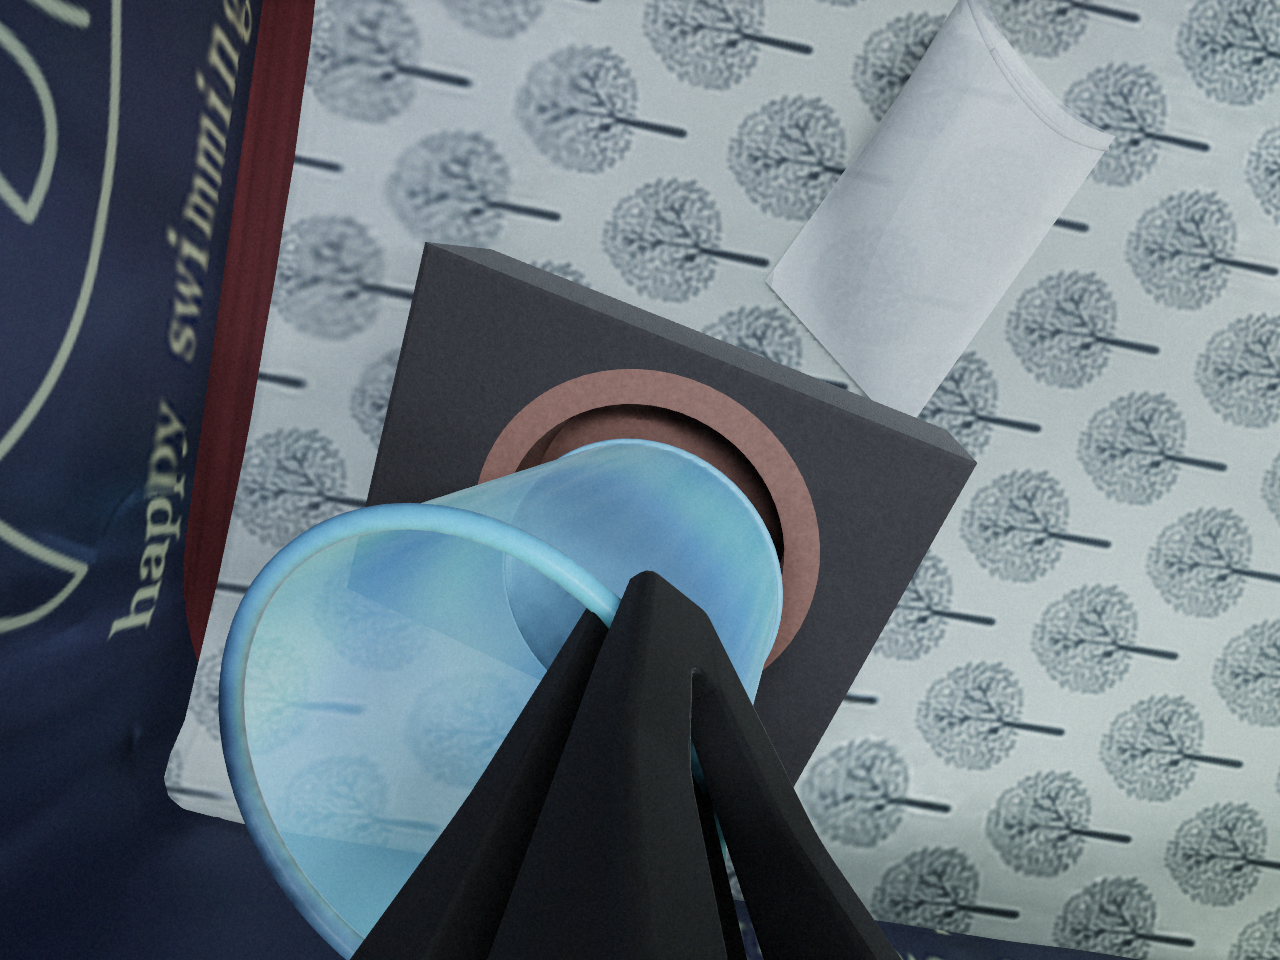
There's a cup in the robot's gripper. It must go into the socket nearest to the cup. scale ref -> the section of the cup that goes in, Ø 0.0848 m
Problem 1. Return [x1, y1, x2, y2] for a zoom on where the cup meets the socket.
[300, 270, 990, 960]
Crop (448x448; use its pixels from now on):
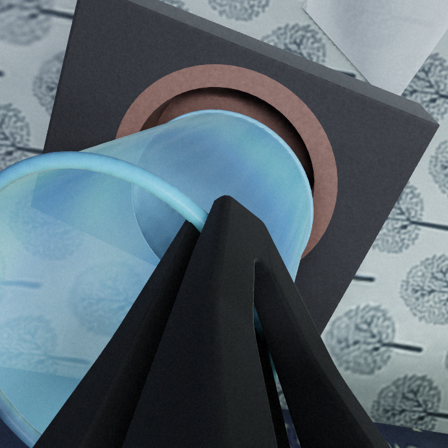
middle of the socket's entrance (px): (218, 180)
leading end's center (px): (217, 203)
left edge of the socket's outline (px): (131, 172)
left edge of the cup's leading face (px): (133, 192)
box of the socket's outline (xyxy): [131, 87, 313, 263]
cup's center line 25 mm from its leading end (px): (197, 224)
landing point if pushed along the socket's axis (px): (222, 195)
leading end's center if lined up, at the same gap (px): (213, 187)
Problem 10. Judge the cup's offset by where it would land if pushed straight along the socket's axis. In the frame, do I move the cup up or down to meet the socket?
up
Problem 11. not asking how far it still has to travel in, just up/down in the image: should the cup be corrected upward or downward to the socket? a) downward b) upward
b
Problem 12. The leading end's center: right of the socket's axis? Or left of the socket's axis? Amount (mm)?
2 mm right
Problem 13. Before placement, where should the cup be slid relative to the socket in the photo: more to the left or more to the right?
It should be slid more to the left.
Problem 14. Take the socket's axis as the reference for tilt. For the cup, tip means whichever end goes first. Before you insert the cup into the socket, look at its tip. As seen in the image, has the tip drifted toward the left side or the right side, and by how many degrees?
The right side, 4 degrees
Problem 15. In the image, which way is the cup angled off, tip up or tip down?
Tip down
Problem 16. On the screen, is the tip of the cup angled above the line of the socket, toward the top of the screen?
No
